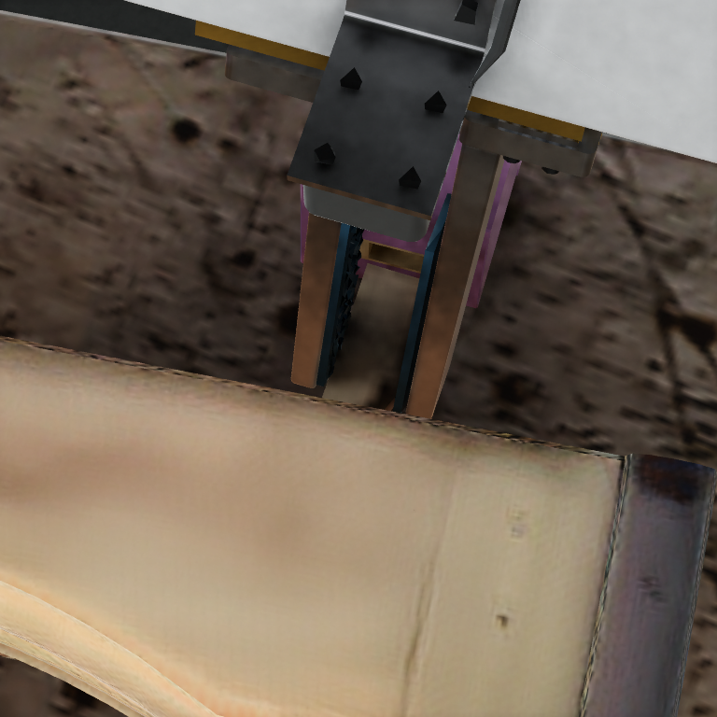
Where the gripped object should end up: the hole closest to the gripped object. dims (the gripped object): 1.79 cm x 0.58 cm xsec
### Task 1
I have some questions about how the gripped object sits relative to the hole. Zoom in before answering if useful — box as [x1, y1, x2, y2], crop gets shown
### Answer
[270, 200, 560, 490]
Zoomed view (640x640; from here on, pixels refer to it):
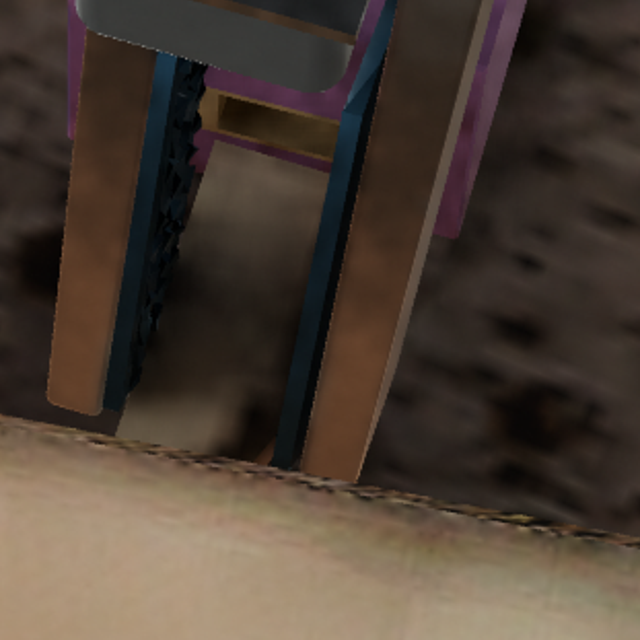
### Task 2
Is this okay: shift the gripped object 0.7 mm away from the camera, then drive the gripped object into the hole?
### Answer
No. That move goes the wrong way. Move the gripped object 0.7 mm towards the camera. Then slide it straight in.
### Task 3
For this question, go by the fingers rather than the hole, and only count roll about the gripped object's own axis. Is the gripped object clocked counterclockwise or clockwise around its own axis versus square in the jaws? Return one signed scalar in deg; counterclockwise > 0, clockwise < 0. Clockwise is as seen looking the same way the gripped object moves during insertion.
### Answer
-1
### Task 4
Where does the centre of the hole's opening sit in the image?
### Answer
(303, 133)
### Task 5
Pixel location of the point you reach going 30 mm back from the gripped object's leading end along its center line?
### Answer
(212, 406)
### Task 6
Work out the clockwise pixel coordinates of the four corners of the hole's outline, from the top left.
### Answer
(219, 94), (391, 138), (387, 172), (216, 128)
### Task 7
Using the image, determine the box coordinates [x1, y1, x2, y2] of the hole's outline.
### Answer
[216, 94, 391, 172]
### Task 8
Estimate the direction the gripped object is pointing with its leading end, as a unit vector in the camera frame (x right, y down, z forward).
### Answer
[0.29, -0.85, 0.44]
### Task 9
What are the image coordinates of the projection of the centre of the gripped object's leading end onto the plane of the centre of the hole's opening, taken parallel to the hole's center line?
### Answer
(303, 136)
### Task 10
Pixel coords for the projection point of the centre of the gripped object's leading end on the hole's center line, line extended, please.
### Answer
(291, 171)
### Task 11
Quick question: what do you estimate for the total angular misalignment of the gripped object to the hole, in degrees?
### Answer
1 degree
